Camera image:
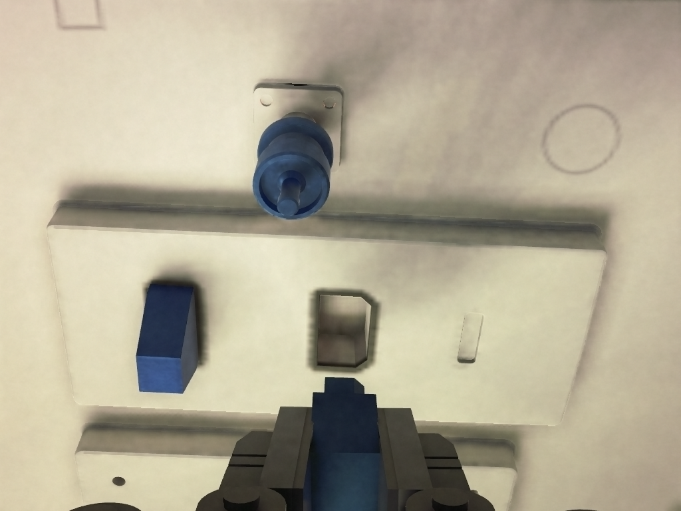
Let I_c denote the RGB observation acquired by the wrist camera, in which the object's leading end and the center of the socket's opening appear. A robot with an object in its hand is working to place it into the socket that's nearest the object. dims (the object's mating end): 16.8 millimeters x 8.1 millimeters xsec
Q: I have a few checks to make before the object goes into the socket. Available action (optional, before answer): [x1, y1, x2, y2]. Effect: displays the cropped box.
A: [160, 191, 480, 511]
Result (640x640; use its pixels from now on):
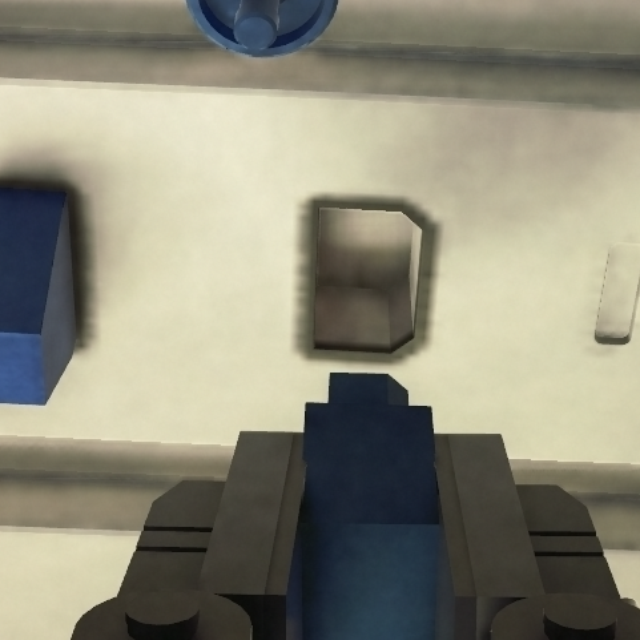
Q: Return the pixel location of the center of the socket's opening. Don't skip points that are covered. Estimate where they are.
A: x=366, y=283
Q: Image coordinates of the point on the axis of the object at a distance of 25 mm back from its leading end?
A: x=368, y=614
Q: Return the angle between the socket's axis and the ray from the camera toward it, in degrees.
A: 38°
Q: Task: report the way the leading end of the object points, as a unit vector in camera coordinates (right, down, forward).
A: [0.00, -0.43, 0.90]
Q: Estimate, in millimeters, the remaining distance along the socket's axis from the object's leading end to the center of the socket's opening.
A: 21.3 mm
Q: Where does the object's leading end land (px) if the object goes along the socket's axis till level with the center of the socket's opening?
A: x=367, y=307
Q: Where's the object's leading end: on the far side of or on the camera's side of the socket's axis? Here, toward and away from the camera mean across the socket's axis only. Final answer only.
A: Far side
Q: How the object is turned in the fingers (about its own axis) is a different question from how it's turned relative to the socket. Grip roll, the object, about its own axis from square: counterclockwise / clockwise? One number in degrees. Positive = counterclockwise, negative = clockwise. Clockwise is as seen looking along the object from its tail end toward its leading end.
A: 0
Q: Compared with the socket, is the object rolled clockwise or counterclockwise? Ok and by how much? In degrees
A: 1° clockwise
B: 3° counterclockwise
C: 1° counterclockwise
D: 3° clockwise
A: B
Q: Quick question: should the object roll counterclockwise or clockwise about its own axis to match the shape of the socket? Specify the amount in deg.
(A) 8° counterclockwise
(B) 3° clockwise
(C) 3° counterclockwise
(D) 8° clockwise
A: B
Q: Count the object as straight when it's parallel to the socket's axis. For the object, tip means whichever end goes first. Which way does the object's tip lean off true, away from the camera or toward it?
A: Away
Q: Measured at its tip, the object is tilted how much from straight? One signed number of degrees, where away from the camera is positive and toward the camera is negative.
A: +7°
